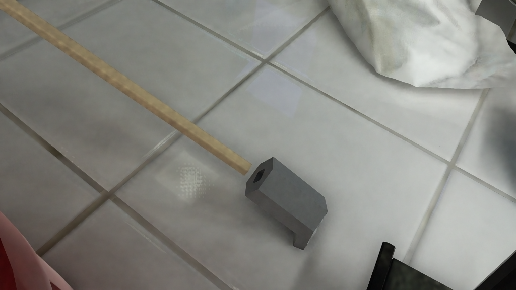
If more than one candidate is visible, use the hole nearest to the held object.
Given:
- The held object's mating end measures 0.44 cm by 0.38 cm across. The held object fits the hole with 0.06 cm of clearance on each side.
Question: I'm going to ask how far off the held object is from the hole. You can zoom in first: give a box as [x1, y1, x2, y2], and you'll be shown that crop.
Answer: [180, 110, 300, 230]
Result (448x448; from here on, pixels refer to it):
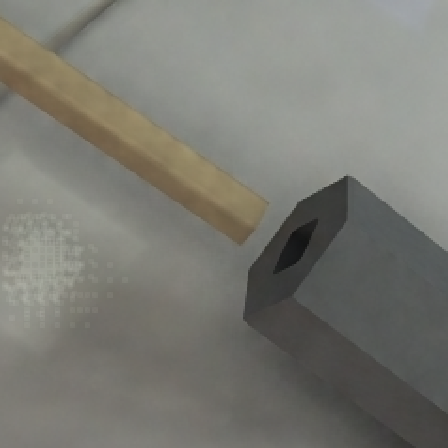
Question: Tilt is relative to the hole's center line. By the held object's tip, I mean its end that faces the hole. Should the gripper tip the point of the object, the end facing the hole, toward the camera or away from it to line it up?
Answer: Away from it
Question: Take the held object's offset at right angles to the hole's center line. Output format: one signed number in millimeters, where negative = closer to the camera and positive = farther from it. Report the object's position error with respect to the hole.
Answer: 9
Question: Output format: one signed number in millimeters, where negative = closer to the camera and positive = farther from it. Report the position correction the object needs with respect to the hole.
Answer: -9
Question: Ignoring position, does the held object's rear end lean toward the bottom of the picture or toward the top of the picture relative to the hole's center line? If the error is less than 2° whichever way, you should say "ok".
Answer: down
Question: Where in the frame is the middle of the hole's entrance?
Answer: (295, 246)
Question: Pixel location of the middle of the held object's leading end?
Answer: (254, 223)
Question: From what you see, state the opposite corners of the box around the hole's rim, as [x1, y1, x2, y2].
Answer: [270, 215, 321, 276]
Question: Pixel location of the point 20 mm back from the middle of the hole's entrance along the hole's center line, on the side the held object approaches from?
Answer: (128, 118)
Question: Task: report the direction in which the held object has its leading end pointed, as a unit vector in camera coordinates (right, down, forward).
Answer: [0.81, 0.57, 0.13]
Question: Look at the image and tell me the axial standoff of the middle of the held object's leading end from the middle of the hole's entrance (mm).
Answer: 2
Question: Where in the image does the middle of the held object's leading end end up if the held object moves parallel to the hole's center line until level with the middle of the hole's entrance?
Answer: (268, 233)
